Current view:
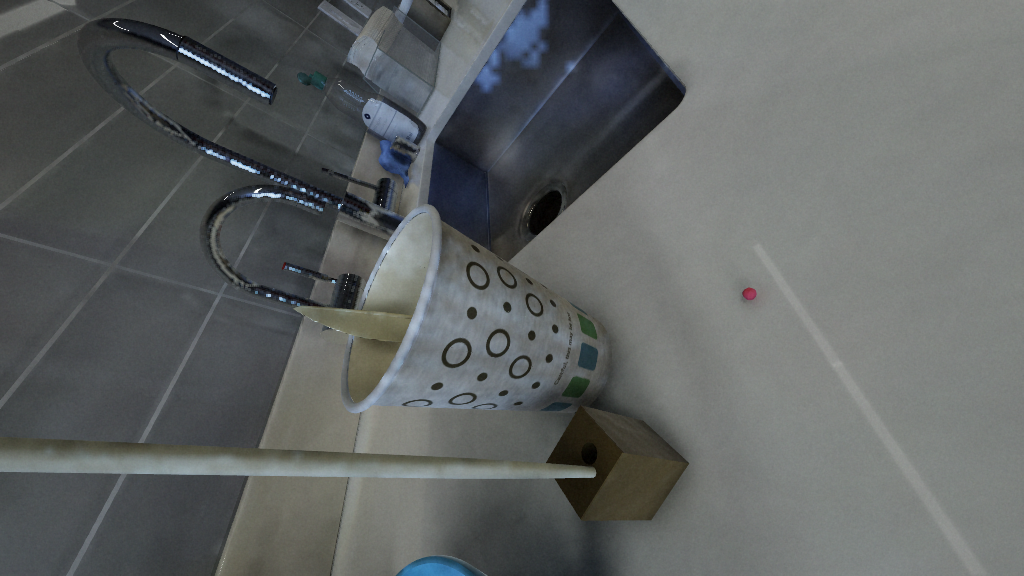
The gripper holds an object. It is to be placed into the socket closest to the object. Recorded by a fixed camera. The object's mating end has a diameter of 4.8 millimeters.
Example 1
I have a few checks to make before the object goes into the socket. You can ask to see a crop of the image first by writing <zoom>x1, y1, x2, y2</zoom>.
<zoom>530, 400, 660, 530</zoom>
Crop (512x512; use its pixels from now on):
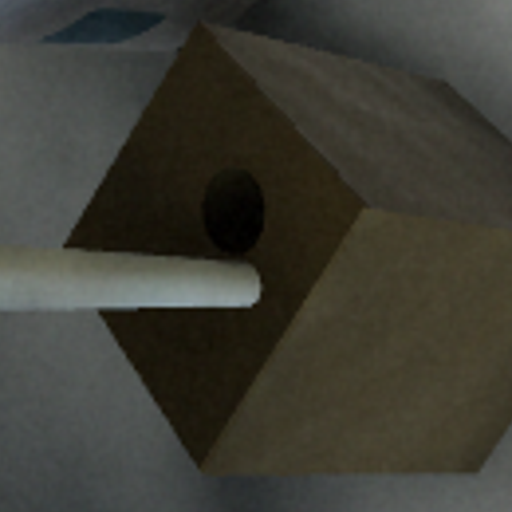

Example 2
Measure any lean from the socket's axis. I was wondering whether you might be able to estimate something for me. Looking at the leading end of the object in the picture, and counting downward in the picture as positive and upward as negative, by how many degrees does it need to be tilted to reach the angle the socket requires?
+3°

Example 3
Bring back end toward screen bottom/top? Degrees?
Toward screen top, 3°

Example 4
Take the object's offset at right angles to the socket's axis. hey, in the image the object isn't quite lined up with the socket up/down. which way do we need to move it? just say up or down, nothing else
up

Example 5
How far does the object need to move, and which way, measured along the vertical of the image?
6 mm toward the top

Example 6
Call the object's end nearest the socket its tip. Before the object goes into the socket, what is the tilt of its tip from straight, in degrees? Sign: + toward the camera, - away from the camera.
+5°

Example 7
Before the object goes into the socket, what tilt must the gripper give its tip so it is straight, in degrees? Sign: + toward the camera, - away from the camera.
-5°

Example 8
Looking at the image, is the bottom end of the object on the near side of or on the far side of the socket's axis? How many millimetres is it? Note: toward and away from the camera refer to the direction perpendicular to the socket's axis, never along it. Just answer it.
near side, 5 mm
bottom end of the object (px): [250, 284]
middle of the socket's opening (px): [232, 210]
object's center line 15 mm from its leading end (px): [114, 280]
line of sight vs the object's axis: 46°
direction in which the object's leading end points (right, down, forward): [0.84, 0.27, 0.47]
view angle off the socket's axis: 41°
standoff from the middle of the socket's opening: 3 mm
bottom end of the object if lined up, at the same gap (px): [208, 206]
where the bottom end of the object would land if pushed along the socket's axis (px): [274, 286]
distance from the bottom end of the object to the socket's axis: 8 mm
